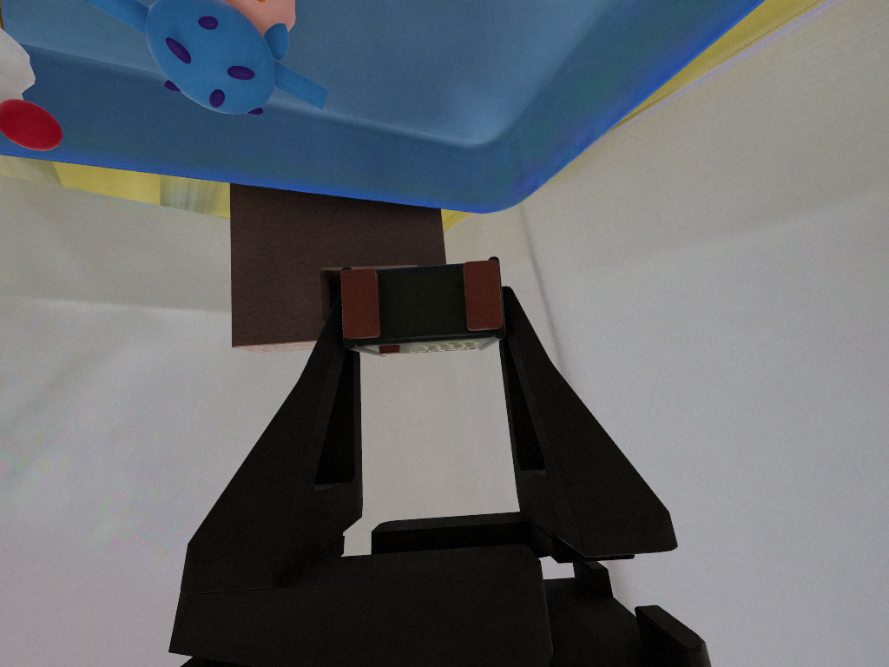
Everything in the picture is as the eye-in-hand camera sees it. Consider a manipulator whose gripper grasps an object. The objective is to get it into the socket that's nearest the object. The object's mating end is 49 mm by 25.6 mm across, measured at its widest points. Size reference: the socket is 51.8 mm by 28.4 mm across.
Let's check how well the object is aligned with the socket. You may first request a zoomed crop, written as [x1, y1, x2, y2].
[250, 160, 580, 490]
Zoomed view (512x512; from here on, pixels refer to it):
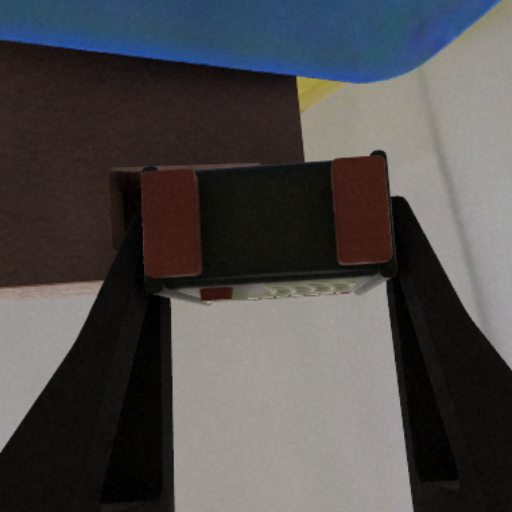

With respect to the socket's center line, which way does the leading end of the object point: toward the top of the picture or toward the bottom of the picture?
Up

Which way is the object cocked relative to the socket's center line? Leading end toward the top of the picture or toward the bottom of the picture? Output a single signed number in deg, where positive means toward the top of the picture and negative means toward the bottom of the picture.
2.2

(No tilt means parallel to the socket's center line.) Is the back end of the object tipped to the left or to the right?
left

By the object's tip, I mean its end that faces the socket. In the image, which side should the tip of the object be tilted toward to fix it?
Left

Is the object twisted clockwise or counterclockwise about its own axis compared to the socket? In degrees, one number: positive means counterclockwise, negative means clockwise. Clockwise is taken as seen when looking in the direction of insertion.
-1.5

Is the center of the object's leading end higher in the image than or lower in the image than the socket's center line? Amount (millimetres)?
21.6 mm lower

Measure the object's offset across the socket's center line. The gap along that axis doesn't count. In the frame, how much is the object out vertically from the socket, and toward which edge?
21.6 mm, toward the bottom edge

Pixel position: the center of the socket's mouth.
x=190, y=205

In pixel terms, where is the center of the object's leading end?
x=281, y=259

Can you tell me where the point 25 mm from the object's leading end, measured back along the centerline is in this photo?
x=276, y=246

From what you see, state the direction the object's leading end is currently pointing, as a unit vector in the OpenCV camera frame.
[0.01, 0.11, 0.99]

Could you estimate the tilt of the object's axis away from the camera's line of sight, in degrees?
7.9

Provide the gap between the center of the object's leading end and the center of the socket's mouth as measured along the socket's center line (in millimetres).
21.7

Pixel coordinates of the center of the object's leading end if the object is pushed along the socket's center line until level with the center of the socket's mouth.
x=272, y=269

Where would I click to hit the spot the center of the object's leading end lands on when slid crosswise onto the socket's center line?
x=187, y=186
